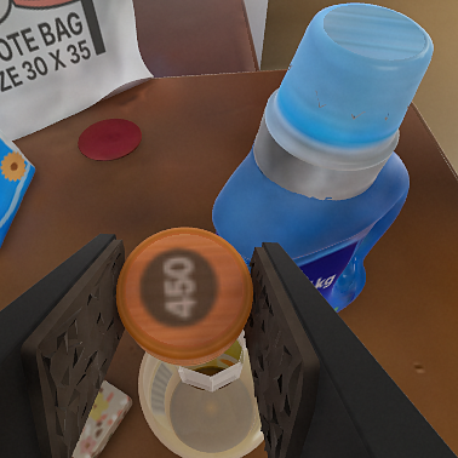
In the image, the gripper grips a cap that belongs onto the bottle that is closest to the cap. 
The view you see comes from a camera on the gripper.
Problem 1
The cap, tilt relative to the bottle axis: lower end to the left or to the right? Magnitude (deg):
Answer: 1° left
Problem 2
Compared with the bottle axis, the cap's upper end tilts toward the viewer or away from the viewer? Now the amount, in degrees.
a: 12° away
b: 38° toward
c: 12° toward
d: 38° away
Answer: c
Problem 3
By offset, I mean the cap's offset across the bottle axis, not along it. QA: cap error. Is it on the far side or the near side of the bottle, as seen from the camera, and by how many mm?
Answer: Far side, 4.5 mm
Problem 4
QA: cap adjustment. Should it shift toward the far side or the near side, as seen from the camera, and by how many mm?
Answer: Near side, 4.5 mm
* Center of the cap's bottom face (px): (186, 306)
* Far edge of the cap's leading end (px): (181, 253)
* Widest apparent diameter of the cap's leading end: 116 px
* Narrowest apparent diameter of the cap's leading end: 113 px
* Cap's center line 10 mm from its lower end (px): (185, 297)
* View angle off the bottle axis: 19°
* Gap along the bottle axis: 14.4 mm
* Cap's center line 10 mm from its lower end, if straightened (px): (183, 289)
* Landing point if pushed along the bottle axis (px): (190, 325)
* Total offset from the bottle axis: 6.7 mm
